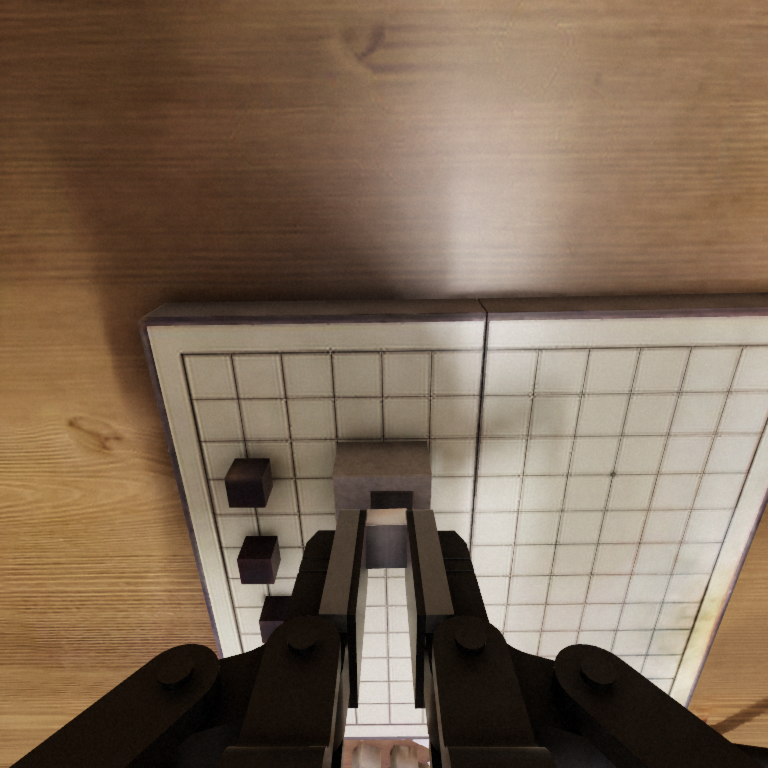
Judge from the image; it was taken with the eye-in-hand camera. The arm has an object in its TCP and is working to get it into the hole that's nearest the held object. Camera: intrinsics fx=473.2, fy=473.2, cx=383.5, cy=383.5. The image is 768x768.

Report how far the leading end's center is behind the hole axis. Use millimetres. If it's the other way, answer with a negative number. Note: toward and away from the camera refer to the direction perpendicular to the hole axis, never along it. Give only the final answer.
0.3
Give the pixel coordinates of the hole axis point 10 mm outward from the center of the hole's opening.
x=392, y=534
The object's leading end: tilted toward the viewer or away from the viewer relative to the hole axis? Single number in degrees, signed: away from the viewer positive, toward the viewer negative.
18
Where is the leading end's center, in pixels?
x=386, y=528
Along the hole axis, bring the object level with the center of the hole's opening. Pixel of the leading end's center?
x=386, y=509
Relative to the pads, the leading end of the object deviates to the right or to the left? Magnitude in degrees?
0°
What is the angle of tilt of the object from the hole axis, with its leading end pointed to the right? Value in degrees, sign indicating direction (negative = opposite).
0
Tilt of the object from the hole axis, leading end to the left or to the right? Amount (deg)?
0°
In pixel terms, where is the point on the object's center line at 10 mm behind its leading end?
x=386, y=545
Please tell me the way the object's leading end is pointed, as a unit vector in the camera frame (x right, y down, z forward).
[0.01, -0.11, 0.99]
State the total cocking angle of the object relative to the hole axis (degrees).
18°
